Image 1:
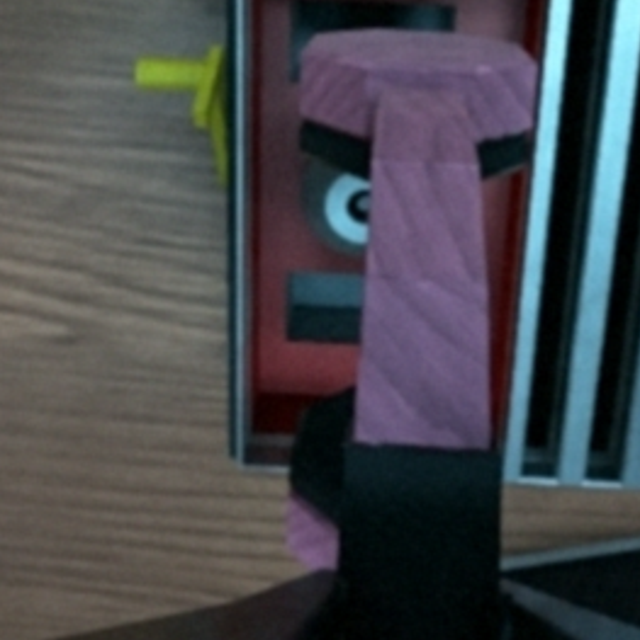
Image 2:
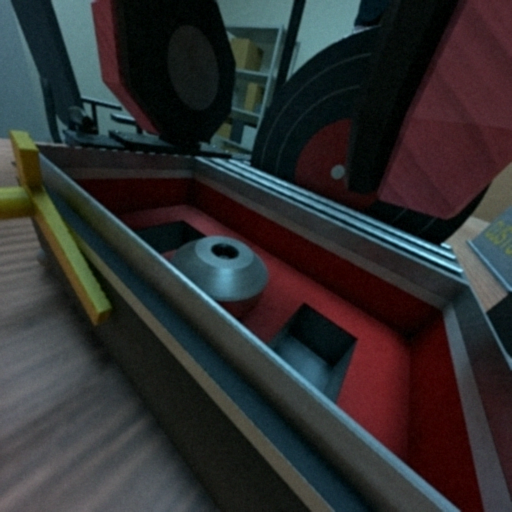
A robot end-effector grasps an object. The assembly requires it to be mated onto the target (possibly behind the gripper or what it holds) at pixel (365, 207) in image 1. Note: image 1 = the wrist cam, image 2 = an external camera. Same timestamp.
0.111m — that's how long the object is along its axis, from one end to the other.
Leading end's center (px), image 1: (402, 254)
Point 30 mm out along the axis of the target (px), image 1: (361, 260)
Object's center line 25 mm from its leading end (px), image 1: (403, 305)
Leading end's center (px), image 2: (255, 159)
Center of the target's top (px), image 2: (225, 251)
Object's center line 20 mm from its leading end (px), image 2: (268, 84)
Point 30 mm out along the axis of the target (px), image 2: (242, 168)
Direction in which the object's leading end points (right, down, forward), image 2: [-0.19, 0.85, 0.50]
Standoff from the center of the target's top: 32.2 mm
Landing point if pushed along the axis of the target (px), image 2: (235, 240)
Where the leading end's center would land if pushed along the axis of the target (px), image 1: (400, 198)
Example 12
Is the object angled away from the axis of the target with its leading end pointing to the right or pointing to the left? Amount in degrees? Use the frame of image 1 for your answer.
1° right
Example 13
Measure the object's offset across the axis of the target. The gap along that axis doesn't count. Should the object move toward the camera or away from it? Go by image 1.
away
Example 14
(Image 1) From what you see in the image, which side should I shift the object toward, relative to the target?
The left
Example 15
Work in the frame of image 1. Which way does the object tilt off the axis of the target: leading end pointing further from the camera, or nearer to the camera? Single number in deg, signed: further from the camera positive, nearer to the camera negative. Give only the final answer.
5
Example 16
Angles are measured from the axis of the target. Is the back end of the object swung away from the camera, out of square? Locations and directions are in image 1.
No
